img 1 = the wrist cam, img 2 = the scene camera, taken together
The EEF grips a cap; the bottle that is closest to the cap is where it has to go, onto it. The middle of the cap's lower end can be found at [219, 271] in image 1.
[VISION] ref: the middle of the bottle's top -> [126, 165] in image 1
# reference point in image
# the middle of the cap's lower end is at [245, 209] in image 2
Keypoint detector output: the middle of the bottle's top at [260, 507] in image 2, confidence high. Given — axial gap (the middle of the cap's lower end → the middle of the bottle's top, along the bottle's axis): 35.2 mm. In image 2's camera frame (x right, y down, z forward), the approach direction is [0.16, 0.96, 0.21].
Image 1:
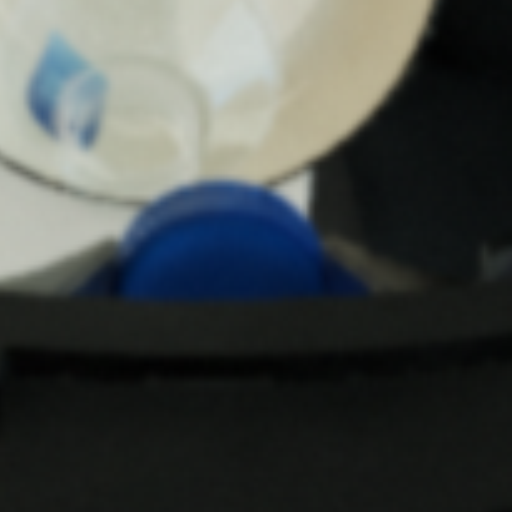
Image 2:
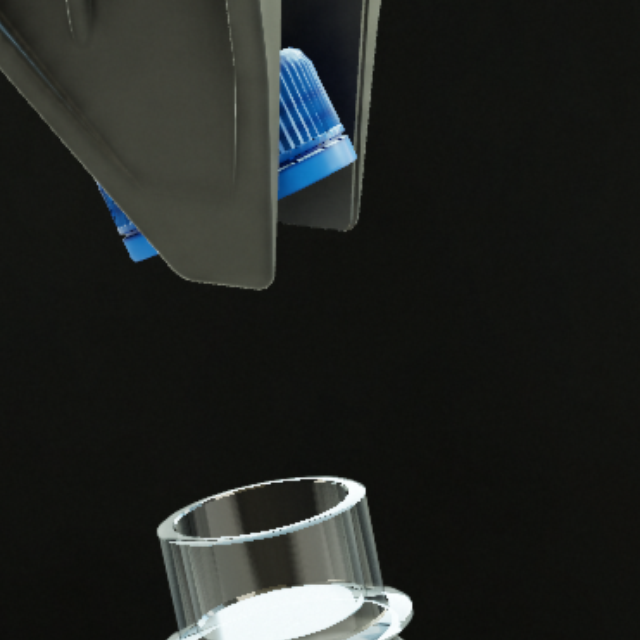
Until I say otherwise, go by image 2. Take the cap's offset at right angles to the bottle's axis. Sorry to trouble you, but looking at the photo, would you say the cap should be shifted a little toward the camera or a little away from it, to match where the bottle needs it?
toward
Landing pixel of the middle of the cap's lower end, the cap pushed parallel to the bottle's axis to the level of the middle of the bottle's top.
[296, 467]
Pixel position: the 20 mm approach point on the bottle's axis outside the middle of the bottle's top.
[230, 355]
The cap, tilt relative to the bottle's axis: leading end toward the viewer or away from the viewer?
Toward
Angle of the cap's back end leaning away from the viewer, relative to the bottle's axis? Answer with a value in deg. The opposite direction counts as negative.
6
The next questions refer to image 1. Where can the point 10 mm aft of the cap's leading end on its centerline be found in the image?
[220, 295]
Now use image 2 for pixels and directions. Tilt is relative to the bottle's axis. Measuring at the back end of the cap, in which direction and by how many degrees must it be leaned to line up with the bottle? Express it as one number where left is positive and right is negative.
-14°
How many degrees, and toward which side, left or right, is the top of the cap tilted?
14 degrees, left
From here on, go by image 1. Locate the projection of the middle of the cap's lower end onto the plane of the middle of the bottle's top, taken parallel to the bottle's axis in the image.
[217, 160]
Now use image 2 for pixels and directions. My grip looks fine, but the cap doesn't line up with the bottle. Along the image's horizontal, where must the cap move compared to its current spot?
To the left of it.
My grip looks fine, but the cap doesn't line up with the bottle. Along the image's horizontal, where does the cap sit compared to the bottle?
To the right of it.
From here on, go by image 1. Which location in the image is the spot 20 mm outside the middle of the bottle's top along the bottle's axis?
[117, 223]
